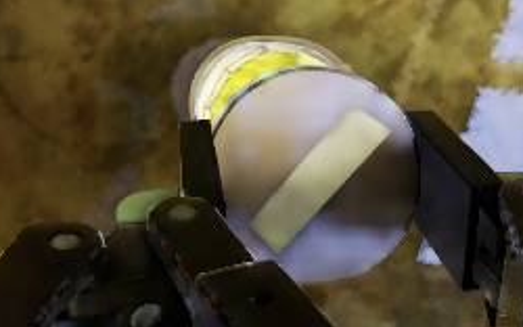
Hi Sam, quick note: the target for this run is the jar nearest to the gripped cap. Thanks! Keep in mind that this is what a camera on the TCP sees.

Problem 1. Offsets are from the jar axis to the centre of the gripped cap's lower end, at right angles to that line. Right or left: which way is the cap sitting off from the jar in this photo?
right
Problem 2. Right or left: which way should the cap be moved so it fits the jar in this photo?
left
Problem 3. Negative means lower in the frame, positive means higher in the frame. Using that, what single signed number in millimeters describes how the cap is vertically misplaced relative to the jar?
-7.8 mm
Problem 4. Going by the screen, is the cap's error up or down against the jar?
The error is down on the screen.
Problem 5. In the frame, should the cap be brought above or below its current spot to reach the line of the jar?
Above
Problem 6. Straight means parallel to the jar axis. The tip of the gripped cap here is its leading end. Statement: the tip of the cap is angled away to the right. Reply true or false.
true
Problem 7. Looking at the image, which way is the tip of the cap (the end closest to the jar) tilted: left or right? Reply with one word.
right
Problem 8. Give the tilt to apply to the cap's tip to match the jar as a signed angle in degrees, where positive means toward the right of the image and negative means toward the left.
-3°
